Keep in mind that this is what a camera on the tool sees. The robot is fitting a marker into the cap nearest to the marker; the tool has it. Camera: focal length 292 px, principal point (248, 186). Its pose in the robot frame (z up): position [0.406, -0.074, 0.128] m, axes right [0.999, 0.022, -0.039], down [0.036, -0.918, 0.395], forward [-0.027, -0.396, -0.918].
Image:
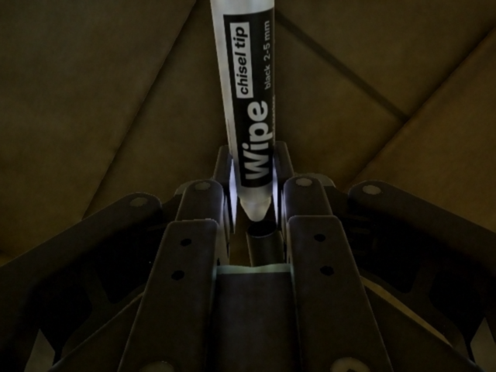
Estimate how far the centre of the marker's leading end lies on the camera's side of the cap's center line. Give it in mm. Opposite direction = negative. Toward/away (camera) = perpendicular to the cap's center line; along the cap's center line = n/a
-4.7
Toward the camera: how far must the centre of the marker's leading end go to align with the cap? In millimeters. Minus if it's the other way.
+4.7
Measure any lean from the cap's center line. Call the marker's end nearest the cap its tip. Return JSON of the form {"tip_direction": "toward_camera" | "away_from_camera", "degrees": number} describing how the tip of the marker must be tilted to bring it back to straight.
{"tip_direction": "toward_camera", "degrees": 19}
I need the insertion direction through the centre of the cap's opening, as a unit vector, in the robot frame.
[0.23, -0.97, 0.00]
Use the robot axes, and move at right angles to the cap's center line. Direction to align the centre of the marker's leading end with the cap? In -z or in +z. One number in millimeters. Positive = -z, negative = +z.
-4.5
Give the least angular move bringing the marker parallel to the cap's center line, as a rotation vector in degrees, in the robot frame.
[-17, -4, 9]
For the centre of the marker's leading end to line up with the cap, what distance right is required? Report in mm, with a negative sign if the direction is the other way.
+1.3
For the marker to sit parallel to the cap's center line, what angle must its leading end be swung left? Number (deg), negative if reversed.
-6
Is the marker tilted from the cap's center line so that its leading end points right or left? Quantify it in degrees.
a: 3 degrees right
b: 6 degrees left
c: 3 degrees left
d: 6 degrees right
b
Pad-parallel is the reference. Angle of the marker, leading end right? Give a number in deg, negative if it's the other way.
0
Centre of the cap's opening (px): (262, 228)
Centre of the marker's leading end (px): (256, 215)
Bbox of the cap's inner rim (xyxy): [247, 220, 277, 236]
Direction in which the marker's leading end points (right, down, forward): [0.06, 0.75, 0.65]
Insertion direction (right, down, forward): [0.21, 0.90, 0.38]
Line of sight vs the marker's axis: 43 degrees
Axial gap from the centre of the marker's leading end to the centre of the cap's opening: 5.0 mm
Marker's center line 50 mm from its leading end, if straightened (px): (233, 115)
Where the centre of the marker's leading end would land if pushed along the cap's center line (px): (258, 224)
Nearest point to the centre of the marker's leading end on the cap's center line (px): (260, 219)
